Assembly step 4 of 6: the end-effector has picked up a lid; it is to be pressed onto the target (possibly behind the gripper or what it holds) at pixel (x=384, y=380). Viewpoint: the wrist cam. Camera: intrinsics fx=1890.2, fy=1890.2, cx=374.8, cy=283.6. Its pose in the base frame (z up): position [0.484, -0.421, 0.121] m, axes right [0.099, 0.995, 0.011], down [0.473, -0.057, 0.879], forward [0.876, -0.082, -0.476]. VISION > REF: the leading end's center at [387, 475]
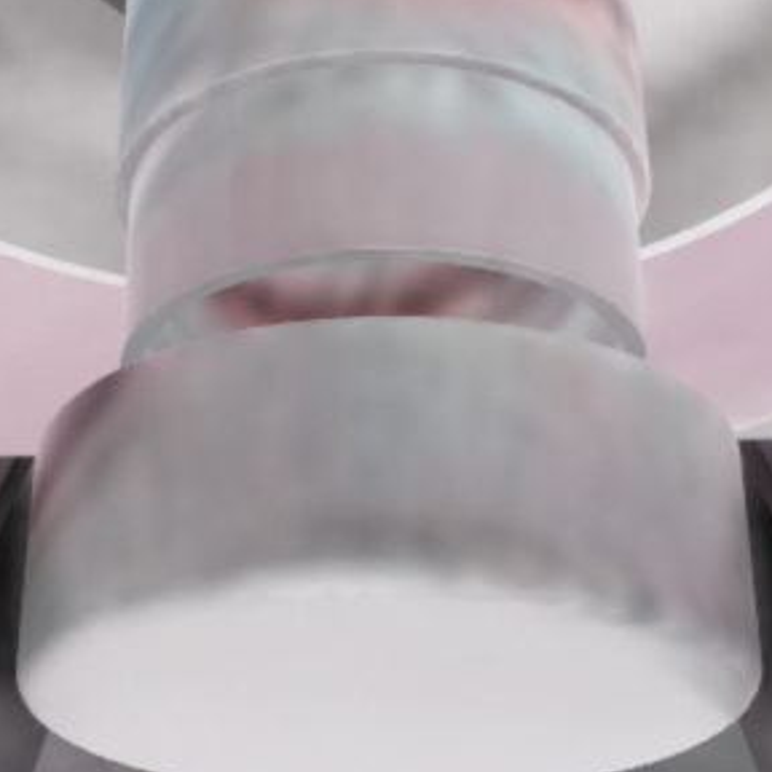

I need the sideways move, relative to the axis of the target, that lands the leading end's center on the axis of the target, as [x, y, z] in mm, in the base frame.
[7.3, -0.8, 0.0]
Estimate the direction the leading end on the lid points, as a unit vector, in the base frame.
[0.01, 0.01, -1.00]
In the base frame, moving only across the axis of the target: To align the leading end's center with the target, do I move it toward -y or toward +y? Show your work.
Move to the right ≈ -0.1 mm, along [0.09, 1.00, 0.00]
Move away from the viewer ≈ 7.4 mm, along [1.00, -0.09, 0.00]
y: -0.1 × 1.0 + 7.4 × -0.09 = -0.8 mm
So: -y
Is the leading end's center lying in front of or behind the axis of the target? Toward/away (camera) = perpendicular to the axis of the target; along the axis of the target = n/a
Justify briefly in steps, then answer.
Leading end at [387, 475], target at [384, 380]
Gap along the axis ≈ 12.0 mm
Pushed straight on, it lands at [385, 342]
Its miss has a component of 38.3 px toward the viewer
Scale that way ≈ 5.2 px/mm
Offset = 38.3 / 5.2 = 7.4 mm
So: in front
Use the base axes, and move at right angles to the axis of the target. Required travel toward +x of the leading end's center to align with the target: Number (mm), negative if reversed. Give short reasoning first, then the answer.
Move to the right ≈ -0.1 mm, along [0.09, 1.00, 0.00]
Move away from the viewer ≈ 7.4 mm, along [1.00, -0.09, 0.00]
x: -0.1 × 0.09 + 7.4 × 1.0 = 7.4 mm
So: 7.4
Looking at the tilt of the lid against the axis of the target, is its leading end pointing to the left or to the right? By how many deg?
0°
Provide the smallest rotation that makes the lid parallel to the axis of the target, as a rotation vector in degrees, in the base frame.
[0, 0, 0]
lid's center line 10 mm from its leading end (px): [388, 595]
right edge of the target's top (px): [650, 376]
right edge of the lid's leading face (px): [735, 473]
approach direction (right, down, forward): [-0.01, -0.88, 0.48]
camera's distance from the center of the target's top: 16.3 cm
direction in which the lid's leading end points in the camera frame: [0.00, -0.88, 0.48]
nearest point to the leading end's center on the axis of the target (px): [386, 510]
